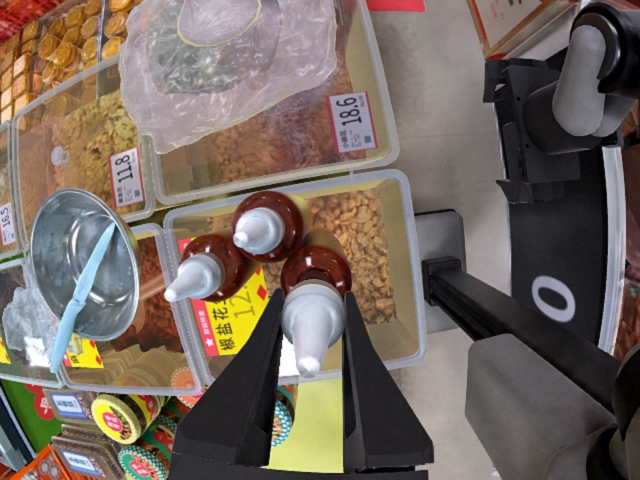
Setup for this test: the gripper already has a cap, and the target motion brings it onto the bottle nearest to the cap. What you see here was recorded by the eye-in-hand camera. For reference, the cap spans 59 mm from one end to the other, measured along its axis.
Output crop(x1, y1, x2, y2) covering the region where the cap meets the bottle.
crop(200, 230, 380, 410)
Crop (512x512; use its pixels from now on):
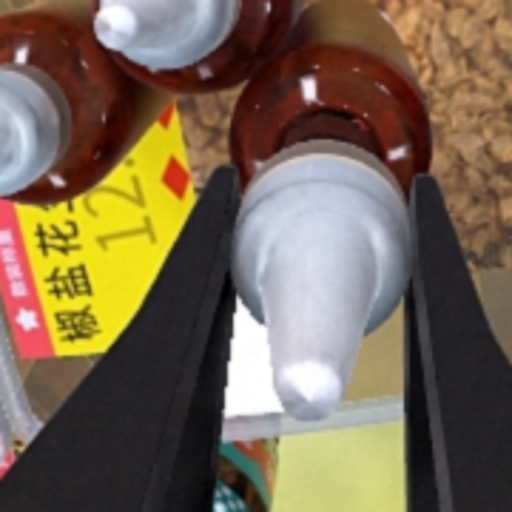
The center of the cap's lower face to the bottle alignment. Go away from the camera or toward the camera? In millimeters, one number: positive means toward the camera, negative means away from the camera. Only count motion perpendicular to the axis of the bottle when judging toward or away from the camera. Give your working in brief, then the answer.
Leading end at (324, 219), bottle at (325, 184)
Gap along the axis ≈ 38.2 mm
Pushed straight on, it lands at (331, 160)
Its miss has a component of 24.7 px toward the camera
Scale that way ≈ 4.62 px/mm
Offset = 24.7 / 4.62 = 5.3 mm
Final answer: -5.3
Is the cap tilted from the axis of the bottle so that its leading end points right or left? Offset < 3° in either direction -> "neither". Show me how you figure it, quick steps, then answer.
Leading end at (324, 219)
50 mm back along its center line: (313, 363)
If it were straight, that would be at (305, 358)
The difference has a component of 8.7 px right
At about 8.75 px/mm, that's 8.7 / 8.75 = 1.0 mm
Its rear end leans asin(1.0 / 50) = 1° that way, so its leading end points left
Final answer: neither
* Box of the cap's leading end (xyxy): [240, 138, 408, 295]
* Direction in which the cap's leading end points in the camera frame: [0.01, -0.13, 0.99]
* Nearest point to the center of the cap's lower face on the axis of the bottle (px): (315, 248)
